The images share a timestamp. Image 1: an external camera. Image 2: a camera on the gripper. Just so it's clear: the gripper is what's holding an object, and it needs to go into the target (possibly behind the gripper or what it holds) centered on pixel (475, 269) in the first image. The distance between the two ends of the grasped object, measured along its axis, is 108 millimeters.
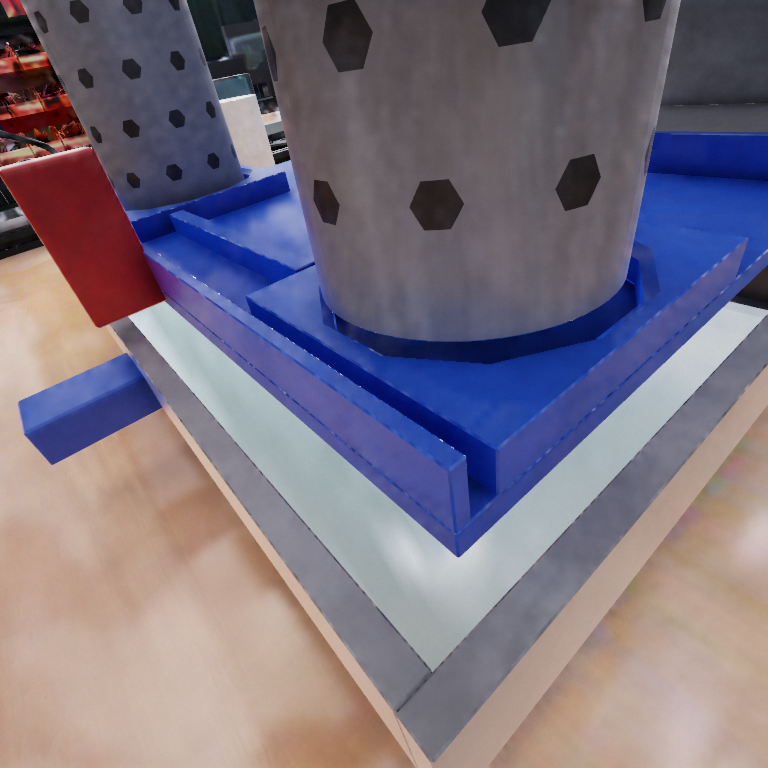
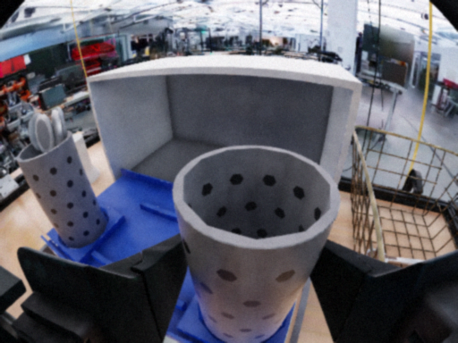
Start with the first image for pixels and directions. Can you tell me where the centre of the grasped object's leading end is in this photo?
(464, 266)
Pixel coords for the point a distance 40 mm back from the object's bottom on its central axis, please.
(457, 8)
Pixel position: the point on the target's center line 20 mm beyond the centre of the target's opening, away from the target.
(471, 166)
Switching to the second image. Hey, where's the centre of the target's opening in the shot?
(244, 303)
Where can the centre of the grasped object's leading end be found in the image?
(243, 307)
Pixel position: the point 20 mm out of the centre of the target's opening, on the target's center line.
(245, 292)
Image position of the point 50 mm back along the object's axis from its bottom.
(248, 272)
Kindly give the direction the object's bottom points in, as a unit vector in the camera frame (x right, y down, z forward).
[0.00, 0.85, 0.53]
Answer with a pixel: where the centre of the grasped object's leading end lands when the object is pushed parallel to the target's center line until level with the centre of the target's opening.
(243, 308)
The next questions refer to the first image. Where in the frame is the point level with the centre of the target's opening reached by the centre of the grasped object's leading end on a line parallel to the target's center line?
(465, 277)
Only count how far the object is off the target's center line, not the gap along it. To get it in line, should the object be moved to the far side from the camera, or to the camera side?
To the far side from the camera, 3.7 mm.
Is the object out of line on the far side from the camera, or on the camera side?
On the camera side, 3.7 mm.
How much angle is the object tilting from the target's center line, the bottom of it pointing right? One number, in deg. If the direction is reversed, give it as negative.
-1
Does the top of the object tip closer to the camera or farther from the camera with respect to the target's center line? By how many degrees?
farther, 1°
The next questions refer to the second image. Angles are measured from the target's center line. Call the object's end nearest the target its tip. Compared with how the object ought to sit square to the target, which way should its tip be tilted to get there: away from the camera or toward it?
Away from the camera
